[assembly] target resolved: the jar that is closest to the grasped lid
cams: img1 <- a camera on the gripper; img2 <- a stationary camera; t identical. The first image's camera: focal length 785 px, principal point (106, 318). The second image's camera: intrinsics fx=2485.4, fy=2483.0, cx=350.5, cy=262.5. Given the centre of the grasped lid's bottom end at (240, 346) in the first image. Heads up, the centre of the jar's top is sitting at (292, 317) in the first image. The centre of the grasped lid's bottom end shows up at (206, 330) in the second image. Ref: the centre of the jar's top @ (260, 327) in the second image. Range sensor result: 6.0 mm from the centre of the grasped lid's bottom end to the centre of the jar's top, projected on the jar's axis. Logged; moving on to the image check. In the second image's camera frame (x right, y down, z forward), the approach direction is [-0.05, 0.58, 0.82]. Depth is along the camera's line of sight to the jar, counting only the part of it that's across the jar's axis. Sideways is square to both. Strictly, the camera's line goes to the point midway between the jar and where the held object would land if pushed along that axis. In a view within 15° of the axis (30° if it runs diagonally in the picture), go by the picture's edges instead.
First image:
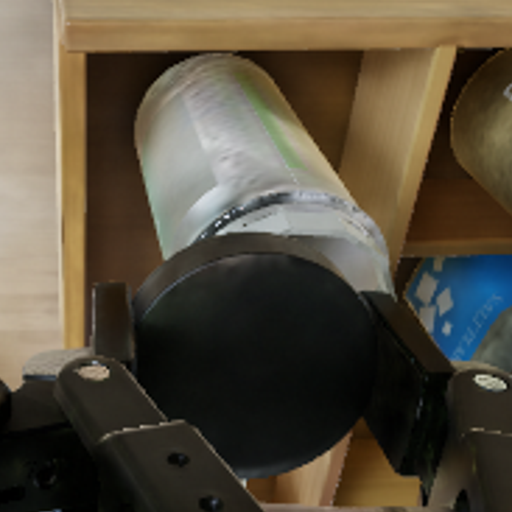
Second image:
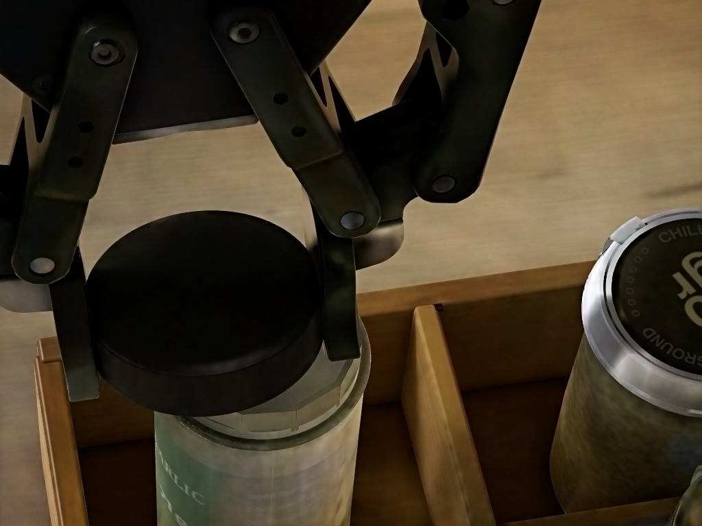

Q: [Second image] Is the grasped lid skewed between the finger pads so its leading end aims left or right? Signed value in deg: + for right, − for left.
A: -1
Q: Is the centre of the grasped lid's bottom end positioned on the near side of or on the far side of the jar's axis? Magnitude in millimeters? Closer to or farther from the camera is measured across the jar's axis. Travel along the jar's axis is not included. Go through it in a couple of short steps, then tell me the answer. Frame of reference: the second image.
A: The second image: leading end at (206, 330), jar at (260, 327)
The first image: leading end at (240, 346), jar at (292, 317)
Let g be the gap along the axis, d the offset away from the second image's camera, and s the offset to the right in the second image
s ≈ -11.4 mm
In the second image it looks -0.9 mm out along the axis: 0.55 g + 0.83 d + 0.02 s = -0.9
In the first image it looks 1.3 mm out along the axis: 0.64 g - 0.6 d + 0.48 s = 1.3
Solving: g = 6.1 mm, d = -4.8 mm
=> near side, 4.8 mm
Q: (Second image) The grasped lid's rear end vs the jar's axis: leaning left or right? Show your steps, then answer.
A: Leading end at (206, 330)
10 mm back along its center line: (203, 296)
If it were straight, that would be at (207, 303)
The difference has a component of 4.1 px left
At about 4.8 px/mm, that's 4.1 / 4.8 = 0.9 mm
Its rear end leans asin(0.9 / 10) = 5° that way, so its leading end points right
=> left
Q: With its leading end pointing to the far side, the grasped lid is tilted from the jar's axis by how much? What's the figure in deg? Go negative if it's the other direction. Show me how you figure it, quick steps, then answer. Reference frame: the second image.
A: If it were straight, the grasped lid would be seen about 34° from end-on
It's seen about 45° from end-on
Its rear end leans 45 - 34 = 11° to the far side, so its leading end points to the near side
=> -11
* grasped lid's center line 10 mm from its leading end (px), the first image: (250, 369)
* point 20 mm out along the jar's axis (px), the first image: (320, 379)
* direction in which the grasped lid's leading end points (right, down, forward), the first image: [-0.03, -0.41, 0.91]
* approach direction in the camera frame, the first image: [-0.07, -0.59, 0.80]
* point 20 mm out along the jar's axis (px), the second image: (262, 274)
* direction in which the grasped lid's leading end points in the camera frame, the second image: [0.04, 0.72, 0.69]
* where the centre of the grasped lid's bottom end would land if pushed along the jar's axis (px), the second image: (206, 345)
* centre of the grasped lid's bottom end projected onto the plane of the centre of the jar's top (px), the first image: (234, 329)
